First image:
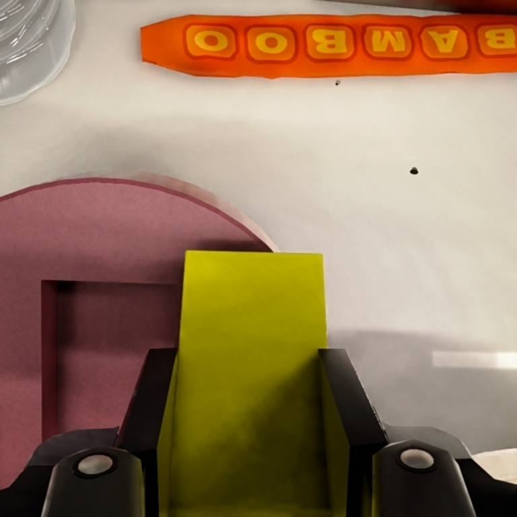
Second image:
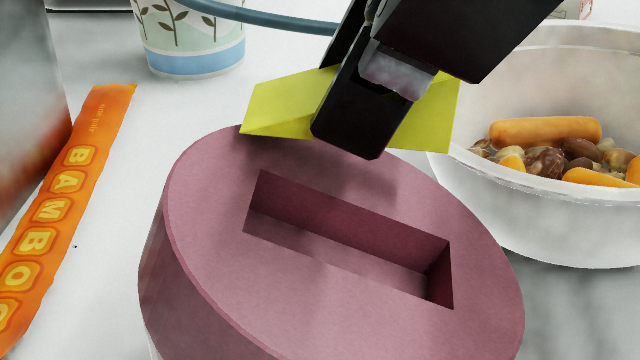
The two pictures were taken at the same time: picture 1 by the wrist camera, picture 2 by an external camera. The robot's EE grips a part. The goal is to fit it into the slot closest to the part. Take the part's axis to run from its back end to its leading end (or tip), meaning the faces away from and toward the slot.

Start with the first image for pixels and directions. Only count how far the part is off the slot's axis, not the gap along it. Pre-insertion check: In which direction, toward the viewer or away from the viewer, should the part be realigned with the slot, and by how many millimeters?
Away from the viewer, 15 mm
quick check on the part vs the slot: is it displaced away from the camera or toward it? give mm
toward the camera, 15 mm
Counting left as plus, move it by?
31 mm
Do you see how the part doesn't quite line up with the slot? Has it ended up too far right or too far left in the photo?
It's ended up too far right.
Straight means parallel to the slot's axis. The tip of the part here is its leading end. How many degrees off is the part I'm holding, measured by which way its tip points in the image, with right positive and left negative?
3°
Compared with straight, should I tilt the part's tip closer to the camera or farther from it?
Closer to the camera.
